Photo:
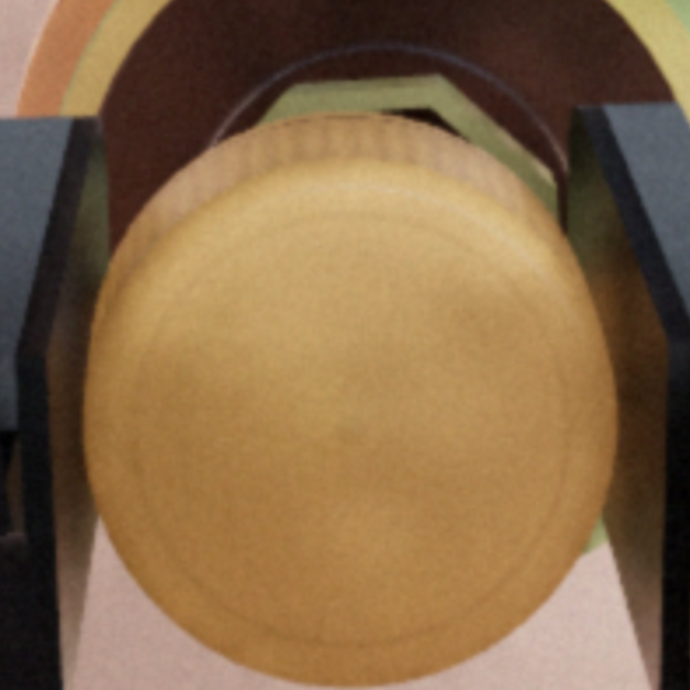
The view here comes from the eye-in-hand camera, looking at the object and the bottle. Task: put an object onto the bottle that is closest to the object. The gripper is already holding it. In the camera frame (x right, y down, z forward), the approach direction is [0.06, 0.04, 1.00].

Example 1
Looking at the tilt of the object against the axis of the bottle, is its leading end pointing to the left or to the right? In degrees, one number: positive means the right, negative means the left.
-5

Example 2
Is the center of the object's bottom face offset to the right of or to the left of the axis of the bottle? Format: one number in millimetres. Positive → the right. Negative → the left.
-1.7

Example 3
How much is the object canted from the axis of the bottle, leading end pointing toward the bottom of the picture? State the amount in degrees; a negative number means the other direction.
-4

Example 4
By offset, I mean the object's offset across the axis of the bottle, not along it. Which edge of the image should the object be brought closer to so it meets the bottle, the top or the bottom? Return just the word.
top

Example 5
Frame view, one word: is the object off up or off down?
down

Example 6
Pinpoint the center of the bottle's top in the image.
[373, 279]

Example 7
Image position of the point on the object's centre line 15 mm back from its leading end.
[352, 423]

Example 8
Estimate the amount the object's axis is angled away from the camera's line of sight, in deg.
14°

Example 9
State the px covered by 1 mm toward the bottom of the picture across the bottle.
15.5

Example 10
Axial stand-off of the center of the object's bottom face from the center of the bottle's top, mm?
Can't tell exactly from nearly end-on: about 0 to 12 mm. A look from the side would settle it.

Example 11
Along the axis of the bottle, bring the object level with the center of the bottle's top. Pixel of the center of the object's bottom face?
[348, 346]

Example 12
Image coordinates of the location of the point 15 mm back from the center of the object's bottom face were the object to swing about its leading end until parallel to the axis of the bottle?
[330, 404]

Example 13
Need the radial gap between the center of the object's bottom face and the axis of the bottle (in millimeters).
4.7 mm
